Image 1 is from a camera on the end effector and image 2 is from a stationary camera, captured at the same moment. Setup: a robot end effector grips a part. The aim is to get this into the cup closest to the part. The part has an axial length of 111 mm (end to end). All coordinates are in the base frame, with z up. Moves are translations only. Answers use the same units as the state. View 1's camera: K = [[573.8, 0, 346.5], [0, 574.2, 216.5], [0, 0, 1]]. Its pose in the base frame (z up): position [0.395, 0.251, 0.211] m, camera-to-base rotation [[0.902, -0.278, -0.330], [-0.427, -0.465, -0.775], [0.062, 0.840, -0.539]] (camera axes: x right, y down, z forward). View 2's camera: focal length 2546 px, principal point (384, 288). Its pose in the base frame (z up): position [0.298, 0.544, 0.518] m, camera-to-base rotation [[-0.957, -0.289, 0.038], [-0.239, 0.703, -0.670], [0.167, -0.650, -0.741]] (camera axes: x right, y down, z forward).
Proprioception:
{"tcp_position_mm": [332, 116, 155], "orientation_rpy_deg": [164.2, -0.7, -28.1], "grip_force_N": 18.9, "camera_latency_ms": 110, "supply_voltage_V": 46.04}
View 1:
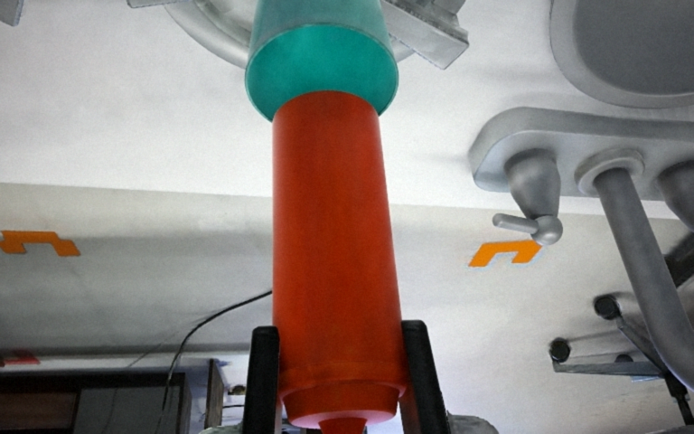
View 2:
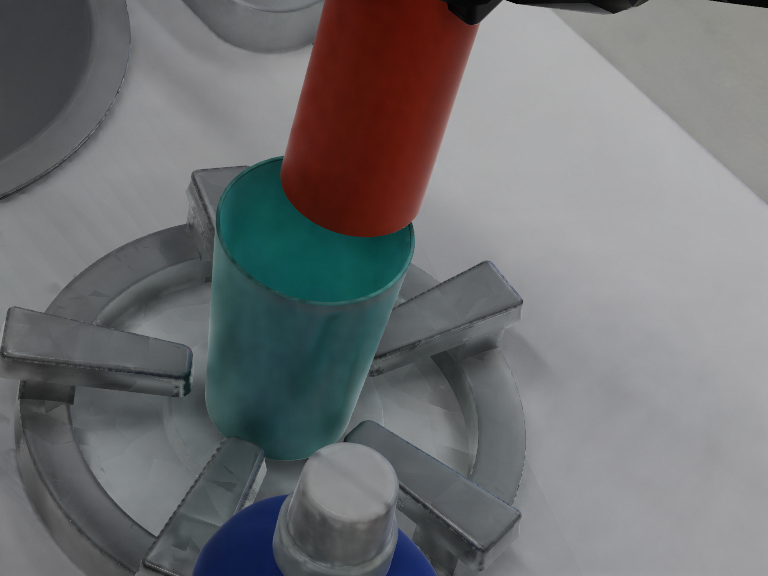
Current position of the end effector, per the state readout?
[332, 116, 155]

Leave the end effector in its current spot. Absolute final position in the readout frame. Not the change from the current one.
[332, 116, 155]
